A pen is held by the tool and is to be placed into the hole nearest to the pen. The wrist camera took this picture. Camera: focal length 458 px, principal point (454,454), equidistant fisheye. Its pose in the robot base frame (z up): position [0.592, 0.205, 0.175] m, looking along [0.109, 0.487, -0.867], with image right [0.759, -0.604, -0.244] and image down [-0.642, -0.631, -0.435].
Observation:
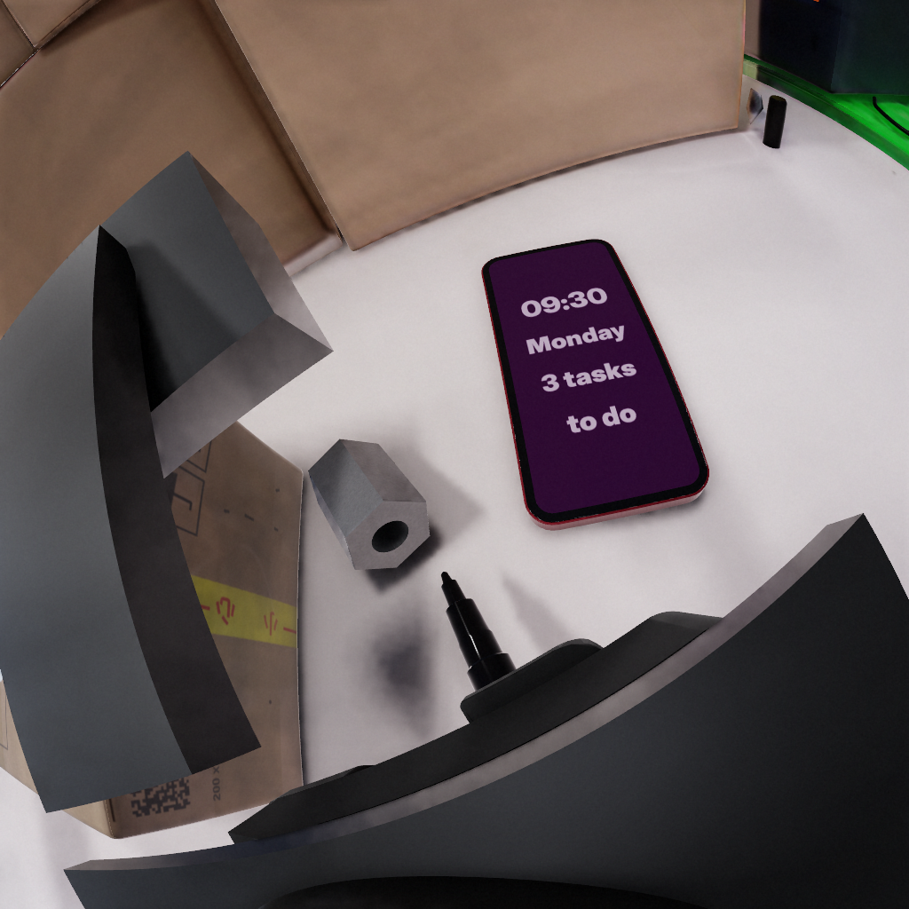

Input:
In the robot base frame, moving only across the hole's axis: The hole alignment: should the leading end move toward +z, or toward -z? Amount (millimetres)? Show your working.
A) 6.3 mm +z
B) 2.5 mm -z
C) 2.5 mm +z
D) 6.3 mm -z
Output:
Move to the right ≈ -7.6 mm, along [0.99, -0.03, -0.12]
Move away from the viewer ≈ -5.6 mm, along [-0.12, -0.24, -0.96]
z: -7.6 × -0.12 + -5.6 × -0.96 = 6.3 mm
=> A

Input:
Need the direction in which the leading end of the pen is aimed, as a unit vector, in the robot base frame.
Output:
[0.19, 0.96, -0.22]

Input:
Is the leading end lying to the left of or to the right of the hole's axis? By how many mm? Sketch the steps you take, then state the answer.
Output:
Leading end at (442,571), hole at (390,536)
Gap along the axis ≈ 21.5 mm
Pushed straight in, it lands at (413,532)
Its miss has a component of 20.8 px to the right
Scale that way ≈ 2.73 px/mm
Offset = 20.8 / 2.73 = 7.6 mm
=> 7.6 mm right

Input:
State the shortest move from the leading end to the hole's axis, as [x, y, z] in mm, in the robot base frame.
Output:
[-6.9, 1.5, 6.3]

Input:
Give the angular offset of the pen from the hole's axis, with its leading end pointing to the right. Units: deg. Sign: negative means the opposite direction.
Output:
11

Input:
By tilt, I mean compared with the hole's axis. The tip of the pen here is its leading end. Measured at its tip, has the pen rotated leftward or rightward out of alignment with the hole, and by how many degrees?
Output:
Rightward, 11°

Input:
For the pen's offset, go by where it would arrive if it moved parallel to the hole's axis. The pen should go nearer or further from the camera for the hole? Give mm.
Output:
Nearer, 5.6 mm.

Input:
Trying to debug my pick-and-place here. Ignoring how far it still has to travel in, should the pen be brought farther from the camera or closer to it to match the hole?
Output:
Closer

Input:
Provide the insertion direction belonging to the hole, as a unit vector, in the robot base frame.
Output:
[0.00, 0.97, -0.24]

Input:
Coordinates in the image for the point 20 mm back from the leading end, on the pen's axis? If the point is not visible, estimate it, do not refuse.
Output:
(466,620)

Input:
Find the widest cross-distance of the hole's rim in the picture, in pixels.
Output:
41

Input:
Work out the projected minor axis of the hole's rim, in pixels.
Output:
26

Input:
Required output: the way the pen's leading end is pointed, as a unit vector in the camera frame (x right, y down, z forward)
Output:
[-0.38, -0.63, 0.68]

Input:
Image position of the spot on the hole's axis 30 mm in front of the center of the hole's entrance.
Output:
(432,595)

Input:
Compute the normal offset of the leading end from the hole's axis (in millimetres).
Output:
9.4
